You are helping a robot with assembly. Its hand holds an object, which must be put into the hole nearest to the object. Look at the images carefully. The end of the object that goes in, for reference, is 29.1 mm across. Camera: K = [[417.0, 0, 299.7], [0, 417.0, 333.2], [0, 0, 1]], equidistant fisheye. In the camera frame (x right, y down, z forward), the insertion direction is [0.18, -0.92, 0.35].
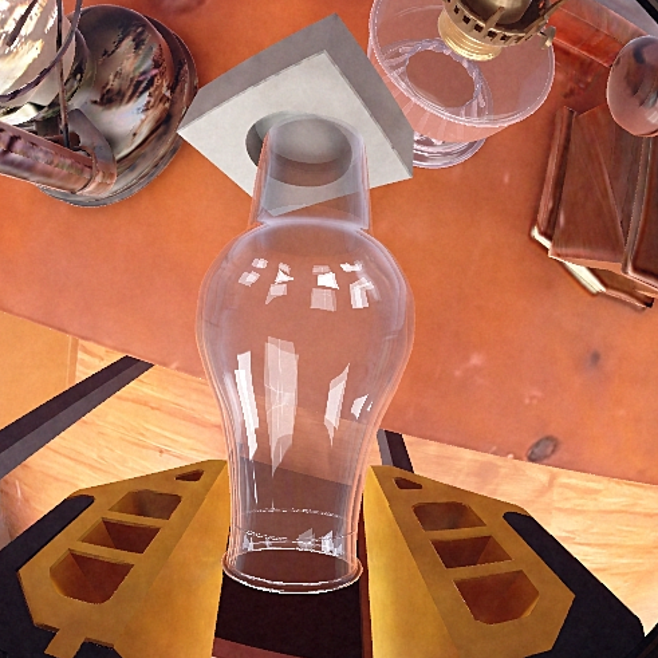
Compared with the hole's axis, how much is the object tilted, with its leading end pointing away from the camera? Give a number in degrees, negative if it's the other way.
-7
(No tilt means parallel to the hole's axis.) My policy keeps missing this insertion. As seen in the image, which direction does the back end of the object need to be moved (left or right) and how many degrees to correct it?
Left, 8 degrees
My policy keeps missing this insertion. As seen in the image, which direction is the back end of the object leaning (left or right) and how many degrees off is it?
Right, 8 degrees
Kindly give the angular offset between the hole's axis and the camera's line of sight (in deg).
45
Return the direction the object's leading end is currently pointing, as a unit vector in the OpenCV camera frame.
[0.05, -0.98, 0.21]
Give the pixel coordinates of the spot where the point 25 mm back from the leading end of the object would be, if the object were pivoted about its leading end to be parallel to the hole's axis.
(297, 217)
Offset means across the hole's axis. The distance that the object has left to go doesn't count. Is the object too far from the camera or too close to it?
Too close to the camera, by 12.1 mm.
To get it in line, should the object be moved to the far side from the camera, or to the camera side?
To the far side from the camera, 12.1 mm.
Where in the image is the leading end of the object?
(314, 146)
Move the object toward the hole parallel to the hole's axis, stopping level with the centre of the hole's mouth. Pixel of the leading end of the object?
(318, 127)
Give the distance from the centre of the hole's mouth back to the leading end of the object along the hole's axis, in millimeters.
8.5
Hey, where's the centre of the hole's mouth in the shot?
(298, 151)
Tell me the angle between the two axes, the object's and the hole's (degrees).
11
